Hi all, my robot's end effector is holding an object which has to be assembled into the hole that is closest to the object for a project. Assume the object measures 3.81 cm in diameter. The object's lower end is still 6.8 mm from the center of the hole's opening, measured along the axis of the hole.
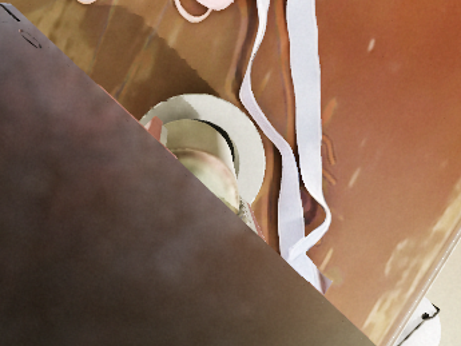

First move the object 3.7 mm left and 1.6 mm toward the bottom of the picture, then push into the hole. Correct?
No. That move goes the wrong way. Tilt the object's rear end 11.3 degrees toward the top of the picture, pivoting on its leading end. Move the object 3.7 mm right and 1.6 mm toward the bottom of the picture. Then guide it straight in.
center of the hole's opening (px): (195, 164)
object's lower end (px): (186, 162)
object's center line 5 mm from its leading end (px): (186, 166)
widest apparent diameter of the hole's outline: 89 px
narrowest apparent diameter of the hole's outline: 88 px
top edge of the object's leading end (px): (186, 118)
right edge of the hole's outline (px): (239, 164)
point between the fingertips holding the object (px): (186, 179)
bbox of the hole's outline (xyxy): [150, 119, 239, 207]
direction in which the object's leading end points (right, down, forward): [0.02, -0.30, 0.95]
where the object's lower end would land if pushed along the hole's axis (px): (186, 160)
